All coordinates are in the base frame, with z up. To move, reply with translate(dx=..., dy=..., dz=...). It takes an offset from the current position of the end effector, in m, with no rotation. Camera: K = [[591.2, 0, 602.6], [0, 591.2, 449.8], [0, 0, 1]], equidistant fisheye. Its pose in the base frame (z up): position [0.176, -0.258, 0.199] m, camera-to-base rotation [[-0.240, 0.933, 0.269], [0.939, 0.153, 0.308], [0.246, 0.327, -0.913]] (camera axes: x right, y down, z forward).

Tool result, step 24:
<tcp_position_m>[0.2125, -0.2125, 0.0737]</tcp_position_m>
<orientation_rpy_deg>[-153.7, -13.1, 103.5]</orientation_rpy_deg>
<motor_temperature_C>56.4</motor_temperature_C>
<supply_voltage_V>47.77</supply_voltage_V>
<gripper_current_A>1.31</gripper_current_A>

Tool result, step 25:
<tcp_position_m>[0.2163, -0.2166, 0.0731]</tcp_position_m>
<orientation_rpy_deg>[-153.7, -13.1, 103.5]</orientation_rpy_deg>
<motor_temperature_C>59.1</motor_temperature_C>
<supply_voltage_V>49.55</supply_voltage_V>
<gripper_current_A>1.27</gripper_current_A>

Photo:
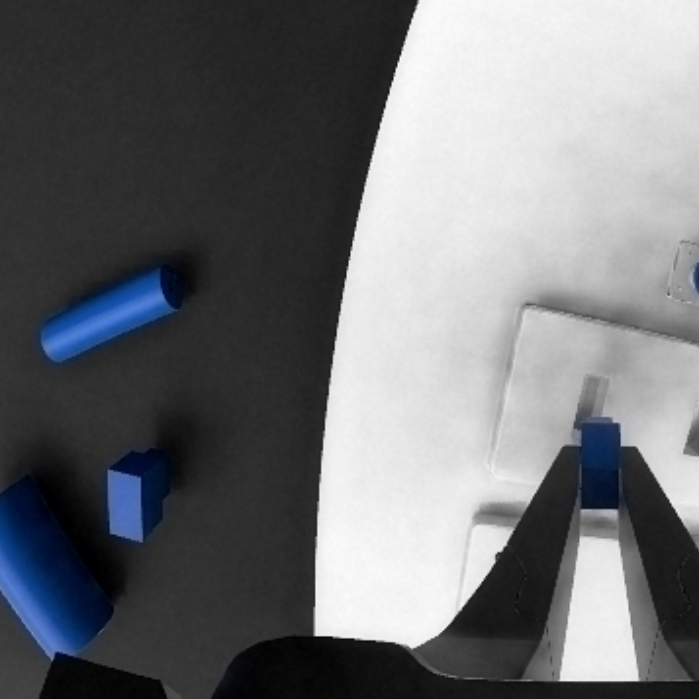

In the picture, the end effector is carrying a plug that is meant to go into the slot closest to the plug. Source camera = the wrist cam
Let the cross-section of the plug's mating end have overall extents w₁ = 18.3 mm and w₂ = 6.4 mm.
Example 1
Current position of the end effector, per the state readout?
[0.2163, -0.2166, 0.0731]
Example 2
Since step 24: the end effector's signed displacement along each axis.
[0.0038, -0.0041, -0.0006]
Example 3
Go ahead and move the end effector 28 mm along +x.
translate(dx=0.0280, dy=0.0000, dz=0.0000)
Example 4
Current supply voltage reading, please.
49.55 V
